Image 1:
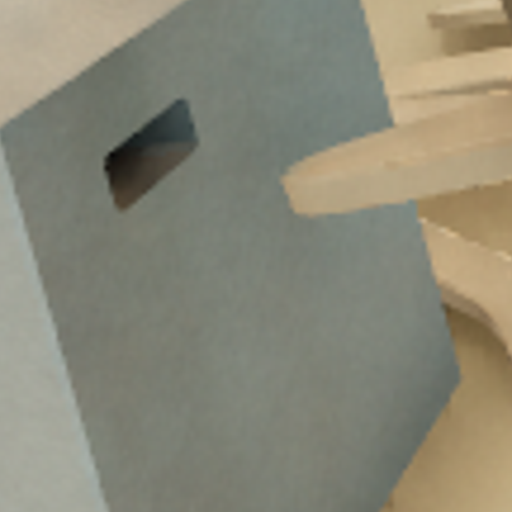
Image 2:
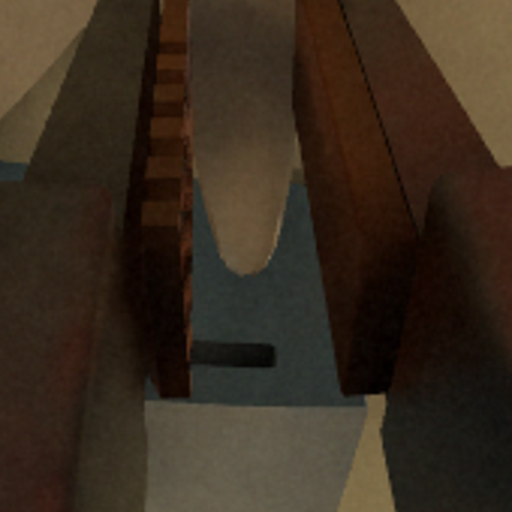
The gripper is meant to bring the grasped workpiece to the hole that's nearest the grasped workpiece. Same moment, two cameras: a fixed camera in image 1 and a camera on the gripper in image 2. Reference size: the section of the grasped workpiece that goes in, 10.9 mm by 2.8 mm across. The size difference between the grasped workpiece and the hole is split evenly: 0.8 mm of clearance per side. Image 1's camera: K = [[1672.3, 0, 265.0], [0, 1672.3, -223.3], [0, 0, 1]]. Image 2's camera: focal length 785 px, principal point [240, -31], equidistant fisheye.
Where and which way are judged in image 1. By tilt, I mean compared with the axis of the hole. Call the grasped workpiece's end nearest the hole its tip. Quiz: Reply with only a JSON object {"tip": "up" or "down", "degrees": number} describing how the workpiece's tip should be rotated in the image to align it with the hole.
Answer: {"tip": "up", "degrees": 9}
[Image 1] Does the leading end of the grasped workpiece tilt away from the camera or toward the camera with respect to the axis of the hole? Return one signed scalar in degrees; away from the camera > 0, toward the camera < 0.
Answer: -4
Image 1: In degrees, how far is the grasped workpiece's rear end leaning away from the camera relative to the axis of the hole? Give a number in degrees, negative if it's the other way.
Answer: +4
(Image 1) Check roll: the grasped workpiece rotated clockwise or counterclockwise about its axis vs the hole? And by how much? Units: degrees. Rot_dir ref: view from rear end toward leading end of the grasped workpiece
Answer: 1 degree counterclockwise
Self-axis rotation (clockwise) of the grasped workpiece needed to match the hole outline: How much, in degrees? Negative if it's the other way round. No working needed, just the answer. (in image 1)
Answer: +1
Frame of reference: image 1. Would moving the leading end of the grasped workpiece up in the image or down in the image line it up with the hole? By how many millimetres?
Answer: 4 mm up
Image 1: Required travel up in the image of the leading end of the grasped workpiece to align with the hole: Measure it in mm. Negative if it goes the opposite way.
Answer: +4
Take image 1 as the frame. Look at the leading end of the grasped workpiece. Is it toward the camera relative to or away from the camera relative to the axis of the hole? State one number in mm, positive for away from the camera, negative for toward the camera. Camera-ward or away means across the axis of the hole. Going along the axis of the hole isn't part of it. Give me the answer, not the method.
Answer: 0
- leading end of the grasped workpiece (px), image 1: [289, 190]
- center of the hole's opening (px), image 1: [153, 152]
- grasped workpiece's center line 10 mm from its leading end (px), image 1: [420, 157]
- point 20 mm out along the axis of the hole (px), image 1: [398, 128]
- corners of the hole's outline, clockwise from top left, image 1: [101, 159], [185, 93], [199, 146], [118, 217]
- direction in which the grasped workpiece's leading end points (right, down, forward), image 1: [-0.88, 0.32, 0.36]
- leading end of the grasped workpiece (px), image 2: [247, 268]
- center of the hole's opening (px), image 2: [224, 354]
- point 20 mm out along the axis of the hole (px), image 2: [240, 225]
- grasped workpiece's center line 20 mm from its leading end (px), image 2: [243, 132]
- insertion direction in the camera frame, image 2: [-0.09, 0.95, 0.29]
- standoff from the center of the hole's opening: 11 mm
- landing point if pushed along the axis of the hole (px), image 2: [238, 337]
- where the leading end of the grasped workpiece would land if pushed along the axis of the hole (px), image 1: [153, 201]
